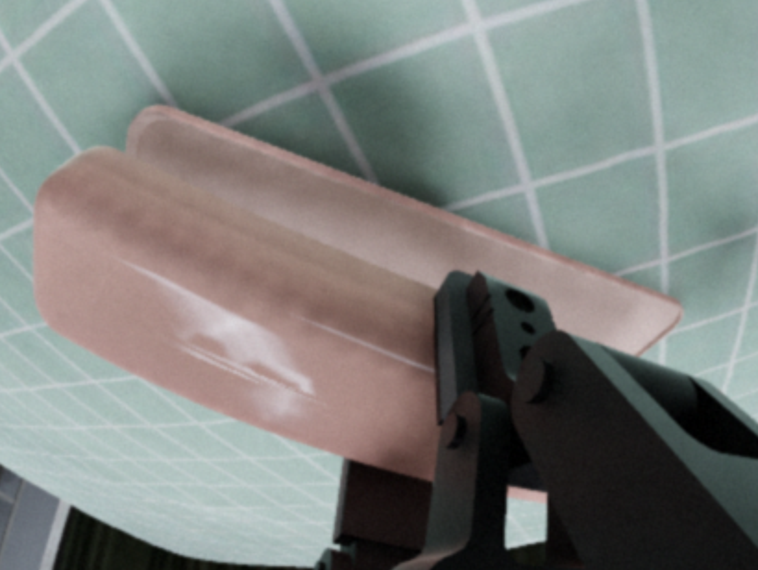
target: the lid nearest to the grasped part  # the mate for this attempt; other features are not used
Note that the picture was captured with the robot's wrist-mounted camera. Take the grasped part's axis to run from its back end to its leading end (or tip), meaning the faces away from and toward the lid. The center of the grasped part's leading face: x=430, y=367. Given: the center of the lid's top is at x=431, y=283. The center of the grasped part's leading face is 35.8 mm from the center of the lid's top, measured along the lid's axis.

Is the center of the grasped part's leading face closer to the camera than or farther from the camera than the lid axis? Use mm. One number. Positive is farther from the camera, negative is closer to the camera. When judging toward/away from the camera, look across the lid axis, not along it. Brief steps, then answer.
Leading end at x=430, y=367, lid at x=431, y=283
Gap along the axis ≈ 35.8 mm
Pushed straight on, it lands at x=428, y=263
Its miss has a component of 20.0 px closer to the camera
Scale that way ≈ 2.29 px/mm
Offset = 20.0 / 2.29 = 8.7 mm
So: -8.7
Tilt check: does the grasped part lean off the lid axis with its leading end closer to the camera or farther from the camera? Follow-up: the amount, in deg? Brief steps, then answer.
If it were straight, the grasped part would be seen about 58° from end-on
It's seen about 45° from end-on
Its back end leans 58 - 45 = 13° closer to the camera, so its leading end points farther from the camera
So: farther, 13°
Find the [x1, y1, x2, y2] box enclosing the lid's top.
[118, 119, 682, 371]
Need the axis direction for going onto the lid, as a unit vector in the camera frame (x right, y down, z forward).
[-0.01, -0.62, 0.78]
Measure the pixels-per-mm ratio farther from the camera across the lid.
2.2
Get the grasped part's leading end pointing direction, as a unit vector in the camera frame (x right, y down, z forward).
[0.00, -0.43, 0.90]
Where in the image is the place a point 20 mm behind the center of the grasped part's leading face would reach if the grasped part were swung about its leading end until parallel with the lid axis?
x=432, y=441
